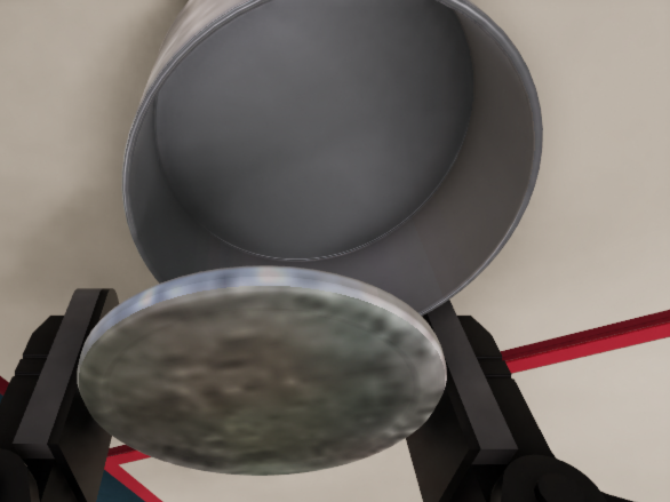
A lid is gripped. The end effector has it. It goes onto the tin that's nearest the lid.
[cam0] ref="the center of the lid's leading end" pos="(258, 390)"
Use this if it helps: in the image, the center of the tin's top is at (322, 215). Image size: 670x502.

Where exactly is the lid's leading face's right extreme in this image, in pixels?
(440, 380)
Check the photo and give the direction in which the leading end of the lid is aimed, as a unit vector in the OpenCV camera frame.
[0.02, -0.78, 0.62]
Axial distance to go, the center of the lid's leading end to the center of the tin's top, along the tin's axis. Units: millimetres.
11.5 mm
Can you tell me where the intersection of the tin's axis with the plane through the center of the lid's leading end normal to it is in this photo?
(332, 266)
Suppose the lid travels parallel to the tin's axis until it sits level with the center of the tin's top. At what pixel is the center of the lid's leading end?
(257, 339)
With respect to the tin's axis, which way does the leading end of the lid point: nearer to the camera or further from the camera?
Nearer
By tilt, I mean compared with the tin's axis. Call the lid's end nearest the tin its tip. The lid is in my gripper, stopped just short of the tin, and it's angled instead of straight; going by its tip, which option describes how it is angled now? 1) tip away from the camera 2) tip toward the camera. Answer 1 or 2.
2
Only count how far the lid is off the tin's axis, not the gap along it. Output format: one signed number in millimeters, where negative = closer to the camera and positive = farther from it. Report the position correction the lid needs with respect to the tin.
-25.5
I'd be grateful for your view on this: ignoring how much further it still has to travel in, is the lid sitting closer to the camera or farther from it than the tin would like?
farther
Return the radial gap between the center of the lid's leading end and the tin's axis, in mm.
28.1 mm
